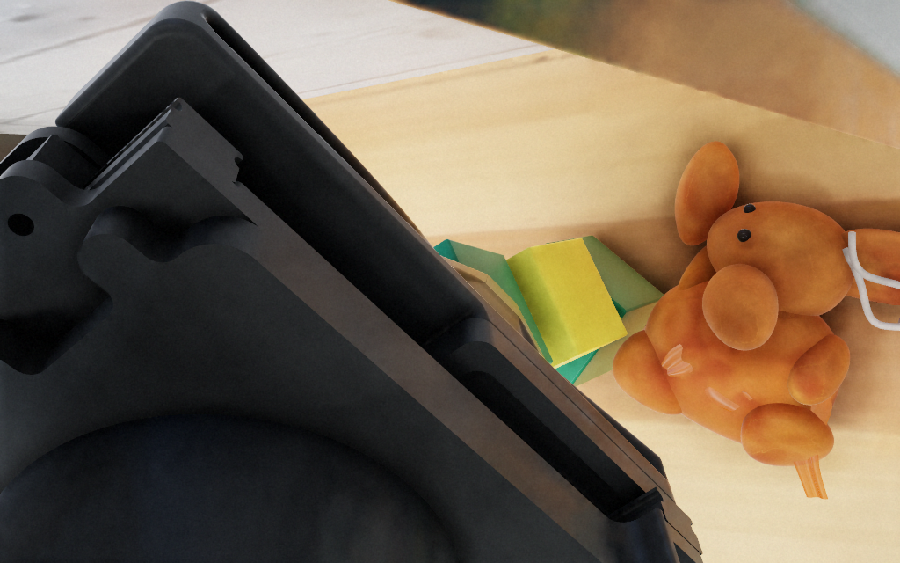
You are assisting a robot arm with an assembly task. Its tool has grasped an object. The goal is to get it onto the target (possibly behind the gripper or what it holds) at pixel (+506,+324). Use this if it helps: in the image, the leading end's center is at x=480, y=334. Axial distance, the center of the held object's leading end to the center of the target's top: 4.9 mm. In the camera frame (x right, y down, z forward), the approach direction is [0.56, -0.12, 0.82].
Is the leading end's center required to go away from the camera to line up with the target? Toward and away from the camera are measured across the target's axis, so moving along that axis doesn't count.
no

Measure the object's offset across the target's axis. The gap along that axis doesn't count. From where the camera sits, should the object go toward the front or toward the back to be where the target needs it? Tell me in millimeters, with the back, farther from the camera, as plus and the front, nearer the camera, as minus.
-5.1 mm

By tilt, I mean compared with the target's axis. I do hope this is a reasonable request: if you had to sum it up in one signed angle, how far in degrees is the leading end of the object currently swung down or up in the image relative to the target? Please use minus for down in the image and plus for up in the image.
-10°

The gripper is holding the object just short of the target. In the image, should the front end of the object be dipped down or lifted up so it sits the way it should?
up

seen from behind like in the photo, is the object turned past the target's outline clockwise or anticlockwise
anticlockwise

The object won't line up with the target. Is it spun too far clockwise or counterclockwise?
It's spun 4° too far counterclockwise.

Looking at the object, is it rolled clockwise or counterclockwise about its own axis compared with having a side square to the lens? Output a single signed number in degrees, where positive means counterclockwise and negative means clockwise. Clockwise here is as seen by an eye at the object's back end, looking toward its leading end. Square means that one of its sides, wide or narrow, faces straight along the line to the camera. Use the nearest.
33

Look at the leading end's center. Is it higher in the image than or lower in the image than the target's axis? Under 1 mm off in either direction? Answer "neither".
neither

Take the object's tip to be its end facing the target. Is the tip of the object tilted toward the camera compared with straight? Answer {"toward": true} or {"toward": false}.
{"toward": false}

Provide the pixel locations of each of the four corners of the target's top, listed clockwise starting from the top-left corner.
x=439, y=296, x=528, y=245, x=580, y=354, x=485, y=398

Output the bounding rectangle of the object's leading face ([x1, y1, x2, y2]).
[412, 253, 554, 415]

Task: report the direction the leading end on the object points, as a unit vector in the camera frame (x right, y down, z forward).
[0.48, 0.10, 0.87]

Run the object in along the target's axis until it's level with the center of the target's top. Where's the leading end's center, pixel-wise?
x=491, y=331
